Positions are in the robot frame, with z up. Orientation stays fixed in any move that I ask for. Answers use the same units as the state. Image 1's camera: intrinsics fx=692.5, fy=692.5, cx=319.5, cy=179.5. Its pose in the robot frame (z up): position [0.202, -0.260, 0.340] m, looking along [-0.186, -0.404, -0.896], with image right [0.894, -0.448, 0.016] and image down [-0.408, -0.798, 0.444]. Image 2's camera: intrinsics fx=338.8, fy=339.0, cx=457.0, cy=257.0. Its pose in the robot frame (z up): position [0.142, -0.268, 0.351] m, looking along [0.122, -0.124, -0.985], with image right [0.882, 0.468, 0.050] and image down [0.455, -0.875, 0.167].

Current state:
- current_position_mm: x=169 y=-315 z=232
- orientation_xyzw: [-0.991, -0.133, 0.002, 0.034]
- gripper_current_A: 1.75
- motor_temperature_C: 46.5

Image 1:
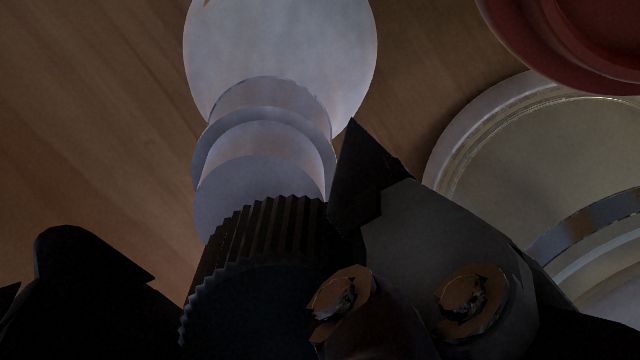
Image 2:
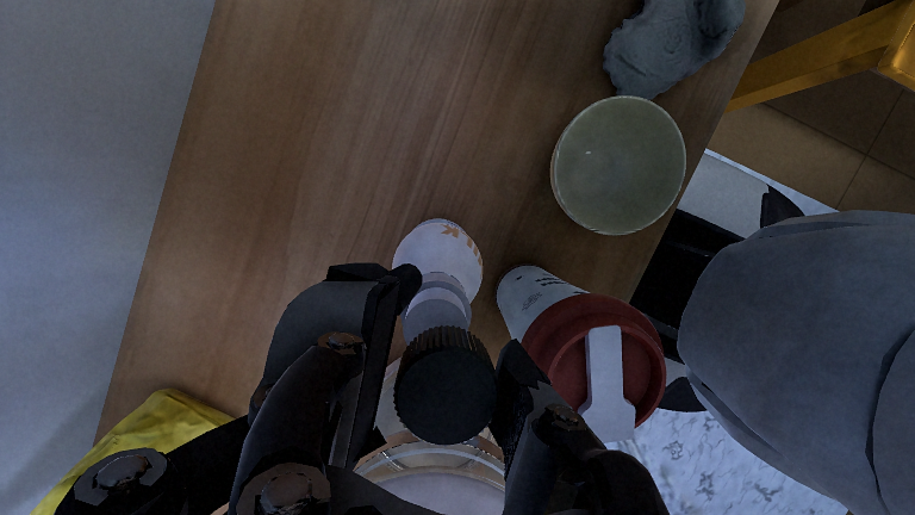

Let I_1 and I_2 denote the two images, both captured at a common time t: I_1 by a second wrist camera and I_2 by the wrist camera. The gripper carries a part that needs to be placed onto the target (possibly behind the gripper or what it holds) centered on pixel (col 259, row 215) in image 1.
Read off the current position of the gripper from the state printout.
x=169 y=-315 z=232
